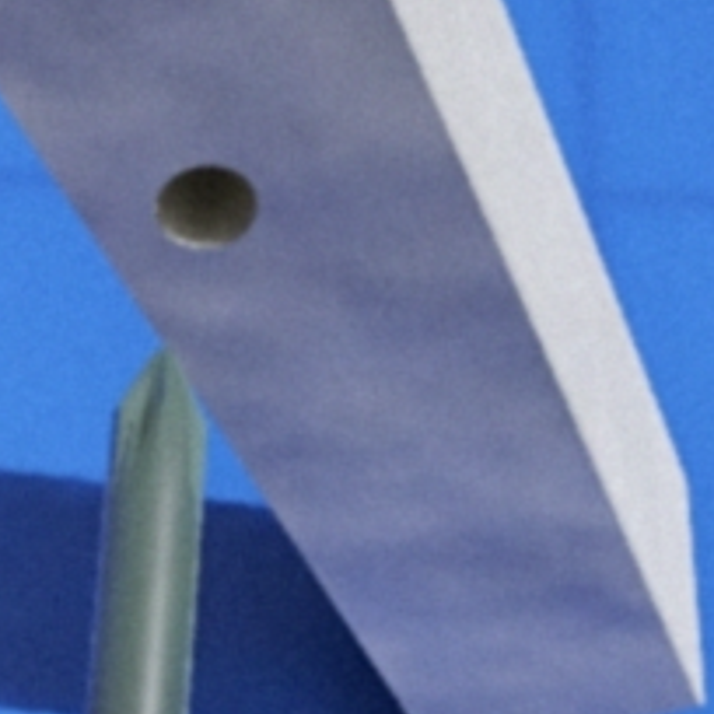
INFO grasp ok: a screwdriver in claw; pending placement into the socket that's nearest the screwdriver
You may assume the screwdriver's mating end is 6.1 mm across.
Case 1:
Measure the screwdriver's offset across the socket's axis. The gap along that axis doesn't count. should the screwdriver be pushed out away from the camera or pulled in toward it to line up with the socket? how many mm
pushed out away from the camera, 3 mm
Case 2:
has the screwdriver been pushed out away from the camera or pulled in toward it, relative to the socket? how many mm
pulled in toward the camera, 3 mm
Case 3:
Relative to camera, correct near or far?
Far
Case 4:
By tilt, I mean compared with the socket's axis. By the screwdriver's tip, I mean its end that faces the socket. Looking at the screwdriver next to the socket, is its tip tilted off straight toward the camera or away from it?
Its tip is tilted off toward the camera.
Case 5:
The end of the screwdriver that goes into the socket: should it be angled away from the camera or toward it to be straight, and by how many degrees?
Away from the camera, 8°
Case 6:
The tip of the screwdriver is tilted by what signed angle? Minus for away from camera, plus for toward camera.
+8°
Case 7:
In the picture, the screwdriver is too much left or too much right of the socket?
Too much left
